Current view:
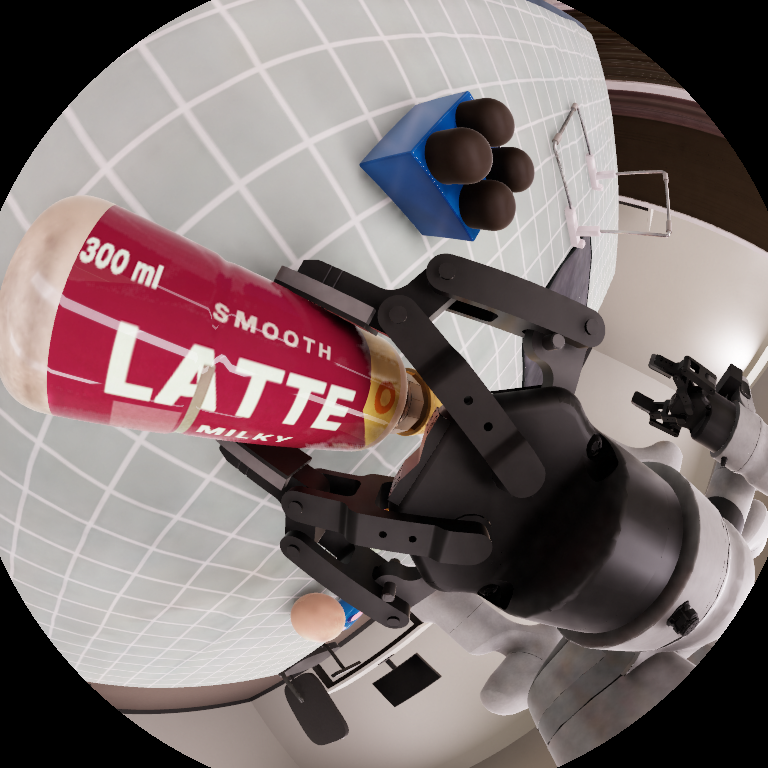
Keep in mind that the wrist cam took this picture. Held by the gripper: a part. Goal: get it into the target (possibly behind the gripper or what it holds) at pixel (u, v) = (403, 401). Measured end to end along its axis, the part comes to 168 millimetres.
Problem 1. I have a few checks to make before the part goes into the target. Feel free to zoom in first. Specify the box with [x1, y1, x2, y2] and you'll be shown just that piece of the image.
[80, 190, 480, 590]
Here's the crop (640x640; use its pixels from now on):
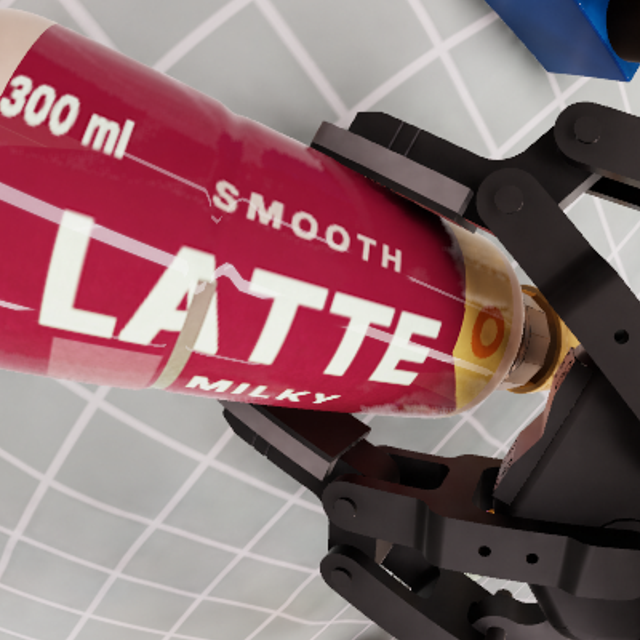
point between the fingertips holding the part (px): [285, 267]
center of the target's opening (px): [517, 338]

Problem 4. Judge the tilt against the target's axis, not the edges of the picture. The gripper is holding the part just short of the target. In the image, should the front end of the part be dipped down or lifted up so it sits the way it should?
up
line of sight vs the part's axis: 33 degrees

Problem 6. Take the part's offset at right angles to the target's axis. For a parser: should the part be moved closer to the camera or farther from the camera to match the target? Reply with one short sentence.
It should be moved farther from the camera.

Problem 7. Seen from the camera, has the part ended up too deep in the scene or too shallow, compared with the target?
Too shallow
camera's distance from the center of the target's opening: 17.3 cm
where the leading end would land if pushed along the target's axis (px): [524, 340]
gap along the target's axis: 10.0 mm

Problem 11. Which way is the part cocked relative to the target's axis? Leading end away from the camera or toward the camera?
away
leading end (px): [505, 340]
